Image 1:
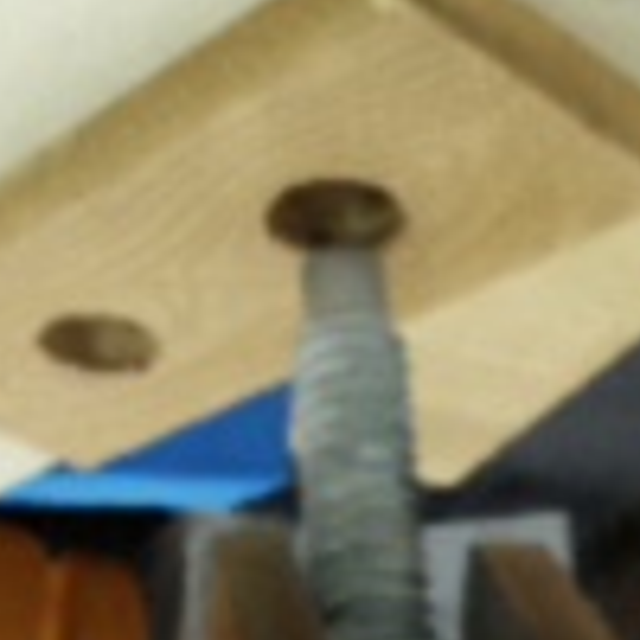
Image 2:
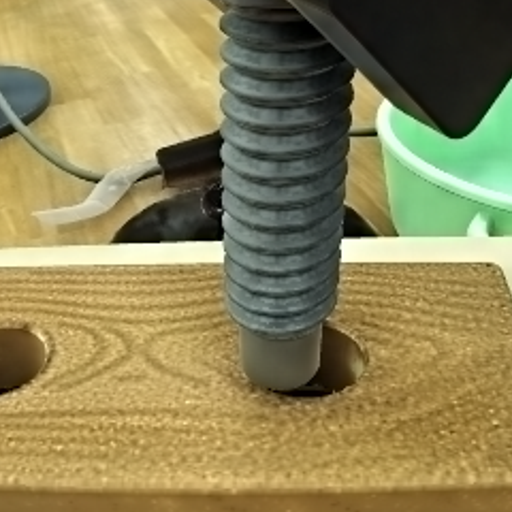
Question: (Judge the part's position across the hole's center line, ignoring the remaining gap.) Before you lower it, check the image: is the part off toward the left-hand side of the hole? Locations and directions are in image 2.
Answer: Yes

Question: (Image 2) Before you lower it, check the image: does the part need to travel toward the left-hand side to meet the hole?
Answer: No

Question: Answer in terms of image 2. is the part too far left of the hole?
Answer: yes

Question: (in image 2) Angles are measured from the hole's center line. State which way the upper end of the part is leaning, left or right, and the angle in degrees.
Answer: Right, 1.8 degrees

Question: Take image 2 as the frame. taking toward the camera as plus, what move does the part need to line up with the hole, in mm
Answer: -4 mm

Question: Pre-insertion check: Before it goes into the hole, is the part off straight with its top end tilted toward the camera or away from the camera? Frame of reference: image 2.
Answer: Its top end is tilted 4.9° toward the camera.
